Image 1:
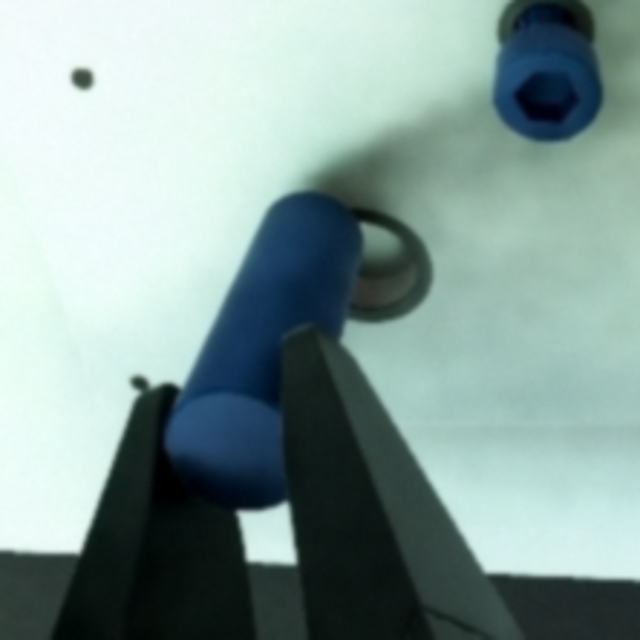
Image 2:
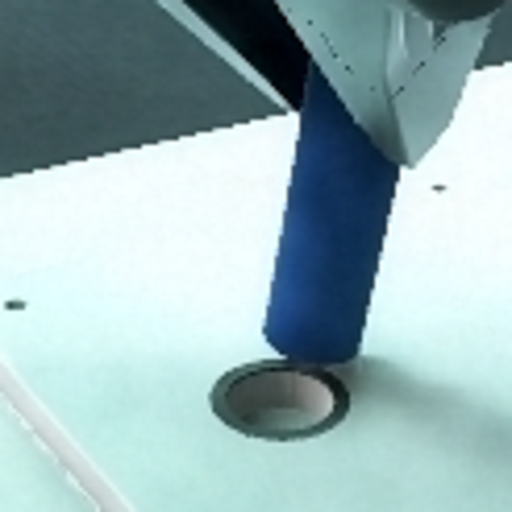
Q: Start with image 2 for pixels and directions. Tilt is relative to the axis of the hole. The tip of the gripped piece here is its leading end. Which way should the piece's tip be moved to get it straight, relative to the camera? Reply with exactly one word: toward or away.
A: away
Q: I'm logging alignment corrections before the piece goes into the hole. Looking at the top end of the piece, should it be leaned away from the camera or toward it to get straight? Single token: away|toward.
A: toward
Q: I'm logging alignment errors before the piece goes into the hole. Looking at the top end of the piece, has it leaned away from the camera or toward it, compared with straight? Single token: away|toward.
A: away
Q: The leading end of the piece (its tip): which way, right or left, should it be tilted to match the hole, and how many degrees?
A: Right, 8°
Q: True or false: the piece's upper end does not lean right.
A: false
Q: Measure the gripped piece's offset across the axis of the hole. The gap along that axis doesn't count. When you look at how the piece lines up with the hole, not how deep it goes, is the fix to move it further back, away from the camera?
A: No
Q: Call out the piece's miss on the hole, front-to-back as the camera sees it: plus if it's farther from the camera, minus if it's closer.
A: +9.9 mm
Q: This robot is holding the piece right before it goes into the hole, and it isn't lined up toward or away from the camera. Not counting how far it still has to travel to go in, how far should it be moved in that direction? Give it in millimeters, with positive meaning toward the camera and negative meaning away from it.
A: +9.9 mm
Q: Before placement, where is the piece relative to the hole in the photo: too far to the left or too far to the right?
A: It's too far to the right.
